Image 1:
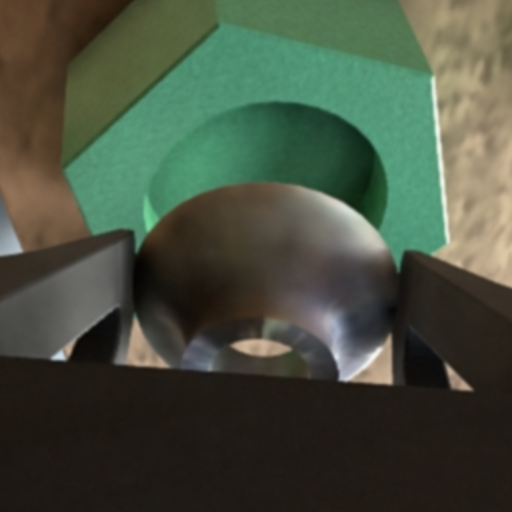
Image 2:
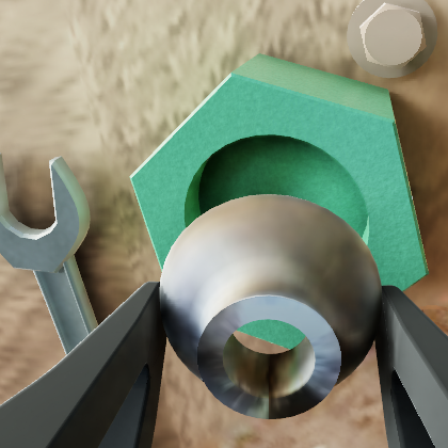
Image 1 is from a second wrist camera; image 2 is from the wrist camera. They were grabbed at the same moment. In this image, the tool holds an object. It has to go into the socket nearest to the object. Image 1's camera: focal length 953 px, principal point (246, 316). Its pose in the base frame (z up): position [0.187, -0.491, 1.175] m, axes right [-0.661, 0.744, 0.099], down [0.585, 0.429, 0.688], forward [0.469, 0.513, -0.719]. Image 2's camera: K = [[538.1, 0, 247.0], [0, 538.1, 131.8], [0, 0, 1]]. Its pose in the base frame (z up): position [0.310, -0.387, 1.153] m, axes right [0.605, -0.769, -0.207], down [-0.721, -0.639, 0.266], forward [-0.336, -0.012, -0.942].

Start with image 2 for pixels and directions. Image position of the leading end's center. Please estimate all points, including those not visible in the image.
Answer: (269, 290)

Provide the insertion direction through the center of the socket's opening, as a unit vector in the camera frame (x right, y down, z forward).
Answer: [0.21, -0.27, 0.94]

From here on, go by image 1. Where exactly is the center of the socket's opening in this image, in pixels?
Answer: (266, 209)

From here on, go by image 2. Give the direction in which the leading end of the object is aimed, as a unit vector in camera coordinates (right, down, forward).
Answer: [0.05, -0.26, 0.96]

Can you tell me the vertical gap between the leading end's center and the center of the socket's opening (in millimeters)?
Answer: 24 mm

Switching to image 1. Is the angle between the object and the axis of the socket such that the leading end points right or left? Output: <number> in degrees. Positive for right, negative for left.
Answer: 9.0

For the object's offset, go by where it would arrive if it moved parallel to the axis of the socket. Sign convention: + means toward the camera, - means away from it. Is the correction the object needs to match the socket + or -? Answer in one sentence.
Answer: The correction is -.

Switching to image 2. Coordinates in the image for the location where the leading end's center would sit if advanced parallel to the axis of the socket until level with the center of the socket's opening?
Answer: (286, 237)

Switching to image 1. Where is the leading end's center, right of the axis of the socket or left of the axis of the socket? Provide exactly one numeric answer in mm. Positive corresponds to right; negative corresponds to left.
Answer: -3

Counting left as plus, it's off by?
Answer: 3 mm

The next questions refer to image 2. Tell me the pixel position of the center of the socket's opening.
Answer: (273, 224)

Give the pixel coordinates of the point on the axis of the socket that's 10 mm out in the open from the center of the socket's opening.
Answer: (266, 243)

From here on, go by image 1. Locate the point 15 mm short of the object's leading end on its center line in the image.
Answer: (260, 349)

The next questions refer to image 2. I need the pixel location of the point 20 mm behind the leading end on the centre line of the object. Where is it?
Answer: (268, 358)

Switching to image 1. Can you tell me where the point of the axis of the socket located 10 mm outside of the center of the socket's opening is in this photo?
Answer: (273, 243)

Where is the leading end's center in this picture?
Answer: (265, 283)

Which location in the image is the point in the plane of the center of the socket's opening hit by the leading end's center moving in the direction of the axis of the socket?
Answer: (250, 196)

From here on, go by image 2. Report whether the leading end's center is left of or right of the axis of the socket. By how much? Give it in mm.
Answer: Right, 4 mm

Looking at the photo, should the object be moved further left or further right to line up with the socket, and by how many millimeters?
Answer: Further left, 4 mm
